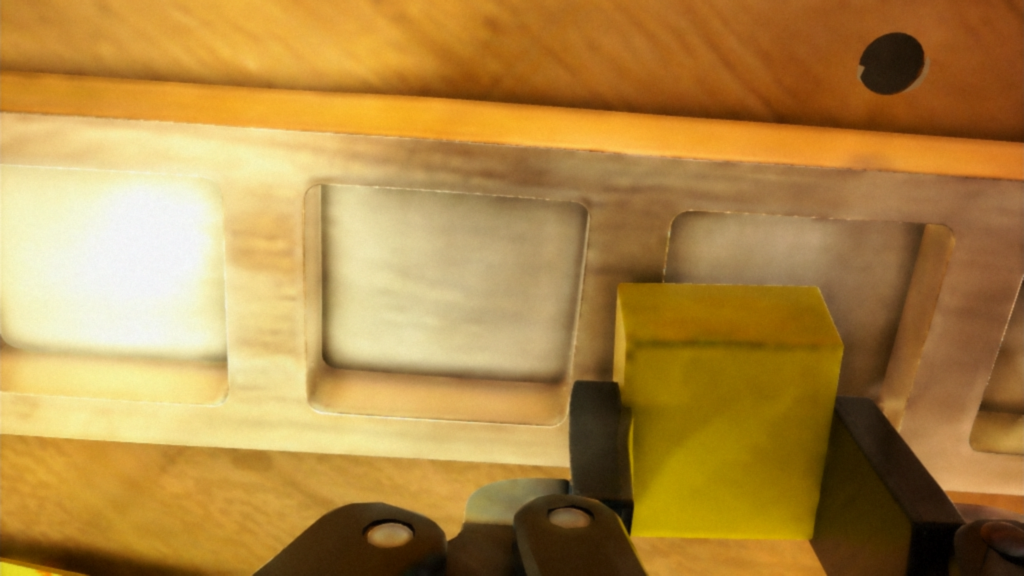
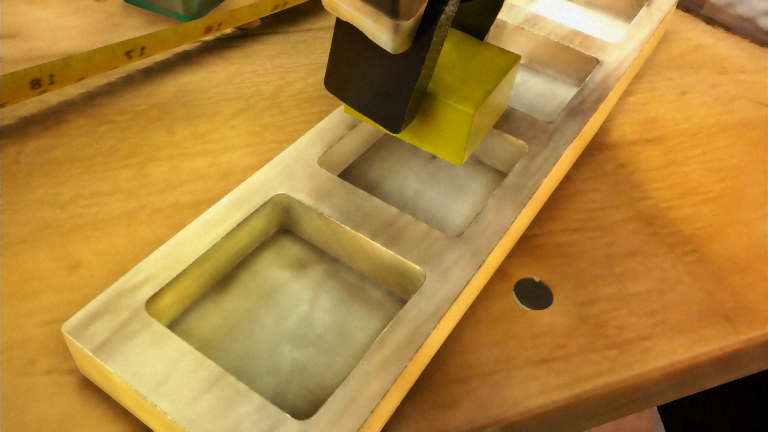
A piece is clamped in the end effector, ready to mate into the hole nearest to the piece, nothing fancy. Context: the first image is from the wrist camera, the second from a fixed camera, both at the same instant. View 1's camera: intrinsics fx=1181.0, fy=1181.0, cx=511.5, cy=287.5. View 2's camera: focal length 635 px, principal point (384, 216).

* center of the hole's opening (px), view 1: (790, 334)
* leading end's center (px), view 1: (708, 380)
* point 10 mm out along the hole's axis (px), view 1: (804, 372)
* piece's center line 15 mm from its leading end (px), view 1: (723, 440)
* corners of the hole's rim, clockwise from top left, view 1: (673, 206), (957, 224), (894, 448), (639, 433)
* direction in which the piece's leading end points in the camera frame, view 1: [0.01, -0.47, 0.88]
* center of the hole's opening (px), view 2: (426, 154)
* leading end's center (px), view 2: (427, 110)
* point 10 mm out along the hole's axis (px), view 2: (432, 120)
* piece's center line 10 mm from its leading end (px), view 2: (434, 77)
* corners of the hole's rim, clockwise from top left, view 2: (311, 163), (402, 85), (532, 146), (456, 241)
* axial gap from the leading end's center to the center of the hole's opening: 2.8 mm
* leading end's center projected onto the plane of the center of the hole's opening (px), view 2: (425, 119)
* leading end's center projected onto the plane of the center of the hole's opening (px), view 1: (705, 369)
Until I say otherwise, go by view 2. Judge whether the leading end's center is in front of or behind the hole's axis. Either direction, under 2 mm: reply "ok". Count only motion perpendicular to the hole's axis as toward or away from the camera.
behind
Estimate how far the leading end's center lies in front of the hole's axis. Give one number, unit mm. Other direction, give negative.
-13.1
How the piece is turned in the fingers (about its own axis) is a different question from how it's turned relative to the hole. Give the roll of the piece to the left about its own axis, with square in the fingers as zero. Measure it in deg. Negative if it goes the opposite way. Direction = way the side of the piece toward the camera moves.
-3
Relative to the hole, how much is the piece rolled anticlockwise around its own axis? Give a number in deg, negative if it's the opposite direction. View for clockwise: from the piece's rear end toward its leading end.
3
